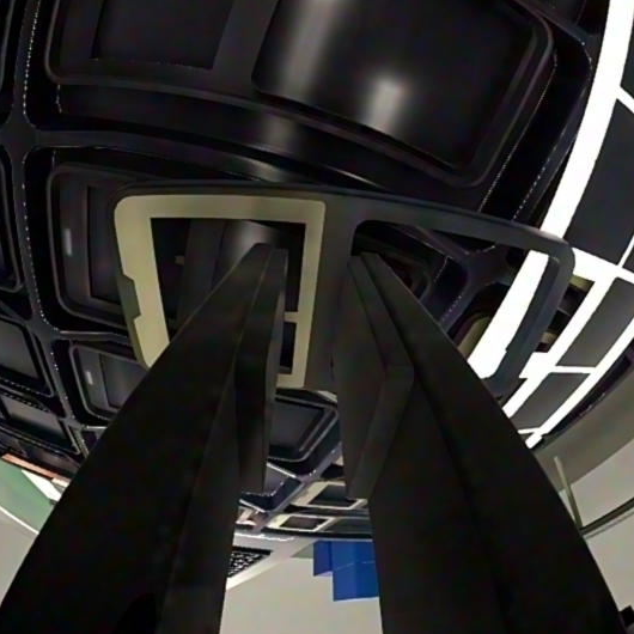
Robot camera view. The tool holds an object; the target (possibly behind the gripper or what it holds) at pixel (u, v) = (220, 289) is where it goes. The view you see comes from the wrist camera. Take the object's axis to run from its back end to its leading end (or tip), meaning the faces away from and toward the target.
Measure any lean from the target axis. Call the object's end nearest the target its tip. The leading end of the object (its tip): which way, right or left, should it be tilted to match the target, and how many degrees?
Left, 2°
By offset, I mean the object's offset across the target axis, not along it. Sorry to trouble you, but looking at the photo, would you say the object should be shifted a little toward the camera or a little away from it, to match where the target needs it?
away
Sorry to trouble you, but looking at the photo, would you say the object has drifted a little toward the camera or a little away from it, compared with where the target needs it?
toward
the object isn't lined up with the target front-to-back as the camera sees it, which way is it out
forward, toward the camera
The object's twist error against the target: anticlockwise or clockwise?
The twist error is anticlockwise.
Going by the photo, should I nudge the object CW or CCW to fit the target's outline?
Nudge it 15° CW.
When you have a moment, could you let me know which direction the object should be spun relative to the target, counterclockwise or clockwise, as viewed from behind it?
Clockwise
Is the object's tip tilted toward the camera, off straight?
No.
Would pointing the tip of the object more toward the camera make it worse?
No
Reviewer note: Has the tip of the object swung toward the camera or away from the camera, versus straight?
The tip has swung 5° away from the camera.
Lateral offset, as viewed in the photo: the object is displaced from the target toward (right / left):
Right
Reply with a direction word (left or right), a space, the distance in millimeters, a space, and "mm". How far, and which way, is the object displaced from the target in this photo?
right 31 mm
